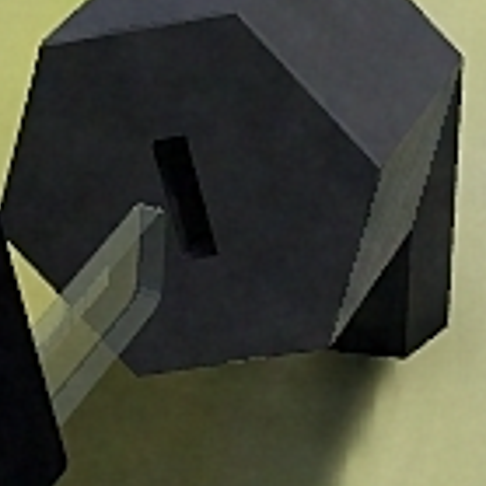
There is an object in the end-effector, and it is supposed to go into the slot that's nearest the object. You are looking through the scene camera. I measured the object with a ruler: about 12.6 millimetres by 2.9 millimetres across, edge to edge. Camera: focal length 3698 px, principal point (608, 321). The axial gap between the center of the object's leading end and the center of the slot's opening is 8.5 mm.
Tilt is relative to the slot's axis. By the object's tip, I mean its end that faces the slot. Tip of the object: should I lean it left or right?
Left.

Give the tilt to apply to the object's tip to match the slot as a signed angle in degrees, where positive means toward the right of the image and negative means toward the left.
-8°

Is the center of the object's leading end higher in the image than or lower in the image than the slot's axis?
lower

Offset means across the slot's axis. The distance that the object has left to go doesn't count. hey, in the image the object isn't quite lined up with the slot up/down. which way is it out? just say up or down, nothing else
down

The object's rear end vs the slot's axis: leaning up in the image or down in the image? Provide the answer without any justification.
down

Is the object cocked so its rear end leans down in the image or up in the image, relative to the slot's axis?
down

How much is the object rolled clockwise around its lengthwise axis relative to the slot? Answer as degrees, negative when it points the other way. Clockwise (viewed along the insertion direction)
23

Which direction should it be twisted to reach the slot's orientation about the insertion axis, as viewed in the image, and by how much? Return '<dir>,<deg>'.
counterclockwise,23

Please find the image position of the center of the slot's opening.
(184, 198)

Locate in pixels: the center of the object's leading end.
(152, 249)

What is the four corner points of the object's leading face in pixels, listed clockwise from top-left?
(142, 196), (167, 204), (161, 301), (137, 293)

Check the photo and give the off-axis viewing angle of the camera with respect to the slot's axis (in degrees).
26 degrees

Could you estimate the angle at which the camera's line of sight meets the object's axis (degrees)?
41 degrees

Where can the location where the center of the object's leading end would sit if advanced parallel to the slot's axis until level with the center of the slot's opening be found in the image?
(175, 221)

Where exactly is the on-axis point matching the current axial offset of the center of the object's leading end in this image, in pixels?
(160, 225)
